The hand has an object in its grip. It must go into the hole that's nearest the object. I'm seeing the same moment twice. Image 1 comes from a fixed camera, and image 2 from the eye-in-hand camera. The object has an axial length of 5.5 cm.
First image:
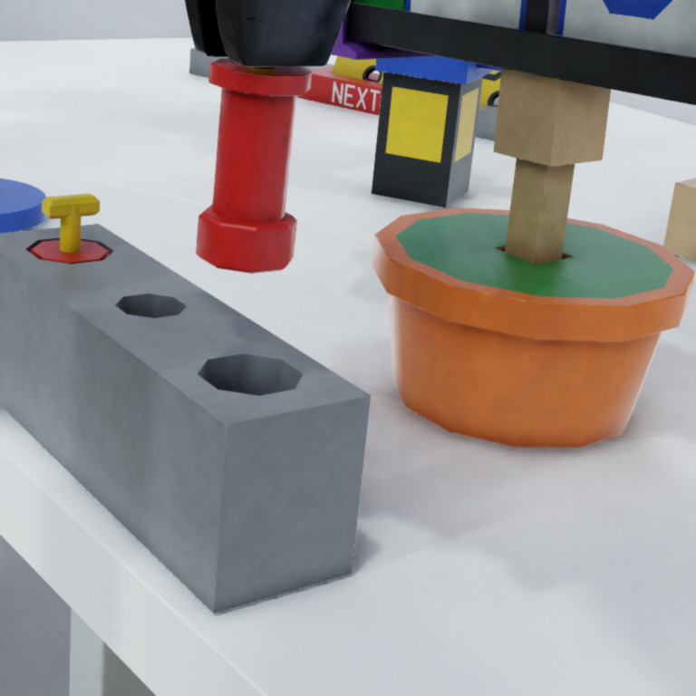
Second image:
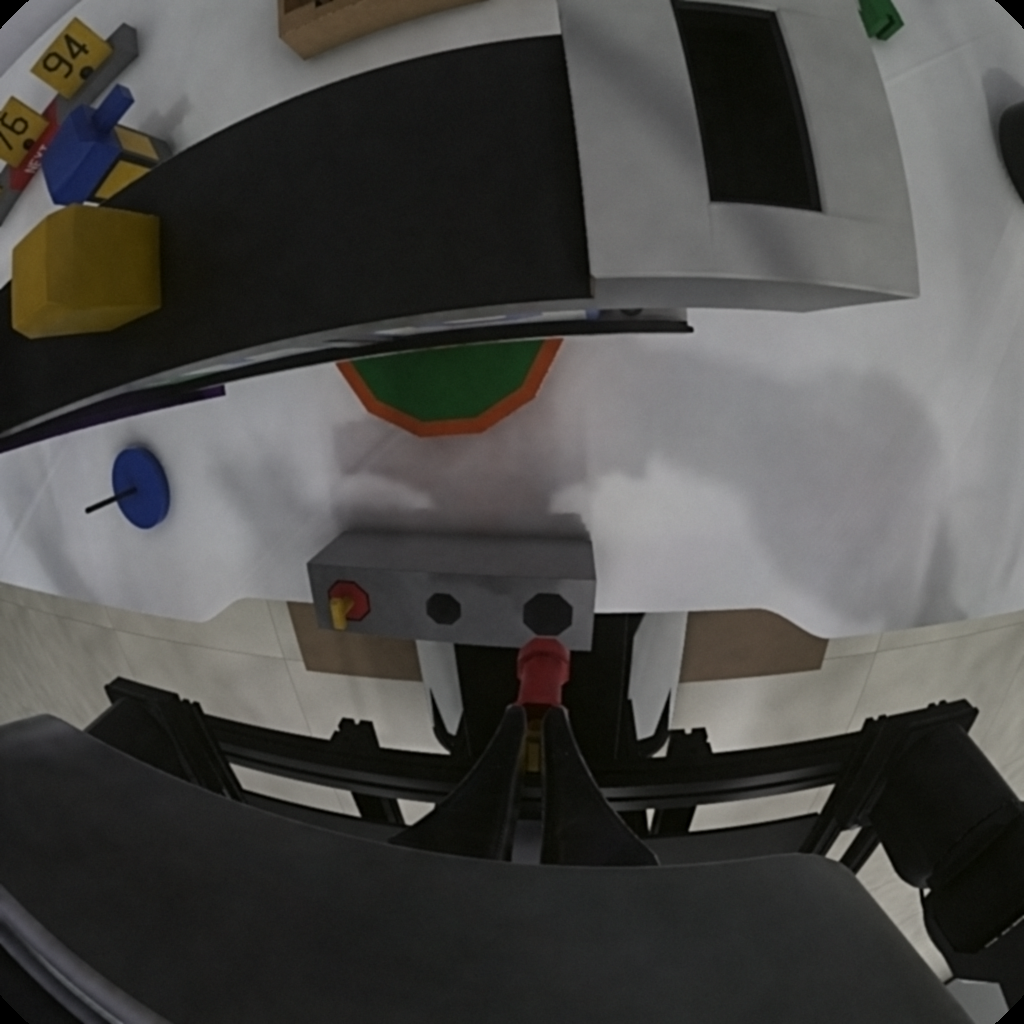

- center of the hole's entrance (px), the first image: (250, 374)
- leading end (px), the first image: (244, 260)
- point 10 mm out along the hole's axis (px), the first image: (253, 331)
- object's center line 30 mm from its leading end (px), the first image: (257, 116)
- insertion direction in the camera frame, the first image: [-0.09, 0.93, 0.36]
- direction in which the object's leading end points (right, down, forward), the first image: [-0.11, 0.93, 0.34]
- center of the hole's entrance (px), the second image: (547, 615)
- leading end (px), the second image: (544, 657)
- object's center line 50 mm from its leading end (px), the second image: (534, 746)
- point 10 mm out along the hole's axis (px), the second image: (546, 627)
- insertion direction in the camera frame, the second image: [0.11, -0.32, 0.94]
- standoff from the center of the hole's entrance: 2.6 cm
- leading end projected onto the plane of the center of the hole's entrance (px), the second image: (547, 622)
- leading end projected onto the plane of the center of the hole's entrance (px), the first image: (236, 376)
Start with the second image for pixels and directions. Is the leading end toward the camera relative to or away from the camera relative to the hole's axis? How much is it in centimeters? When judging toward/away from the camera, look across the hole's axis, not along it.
away, 0.4 cm
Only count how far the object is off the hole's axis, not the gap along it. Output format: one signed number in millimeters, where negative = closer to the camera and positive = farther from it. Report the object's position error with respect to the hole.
4
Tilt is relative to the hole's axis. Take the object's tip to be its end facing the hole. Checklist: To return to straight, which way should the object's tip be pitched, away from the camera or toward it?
The tip should be pitched 1.5° toward the camera.
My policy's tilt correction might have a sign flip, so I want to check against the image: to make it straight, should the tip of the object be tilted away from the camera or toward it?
The tip should be tilted toward the camera.
